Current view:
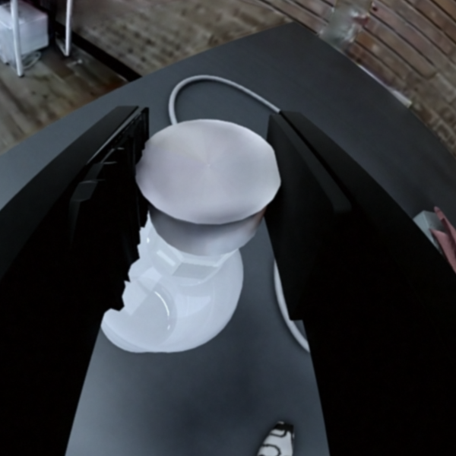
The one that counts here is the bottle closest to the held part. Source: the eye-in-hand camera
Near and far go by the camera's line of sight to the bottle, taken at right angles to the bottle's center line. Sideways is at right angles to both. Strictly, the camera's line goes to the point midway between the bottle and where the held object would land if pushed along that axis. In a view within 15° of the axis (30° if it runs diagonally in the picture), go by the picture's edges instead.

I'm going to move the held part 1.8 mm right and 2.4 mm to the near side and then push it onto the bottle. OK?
Not yet. Swing the held part's tail end 17° right, pivoting on its bottom. Then make that move, and slide it straight on.
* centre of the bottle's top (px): (201, 224)
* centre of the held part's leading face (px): (206, 205)
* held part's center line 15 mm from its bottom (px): (208, 166)
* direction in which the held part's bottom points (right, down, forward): [0.00, 0.67, 0.74]
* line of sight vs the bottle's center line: 32°
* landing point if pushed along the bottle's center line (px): (200, 215)
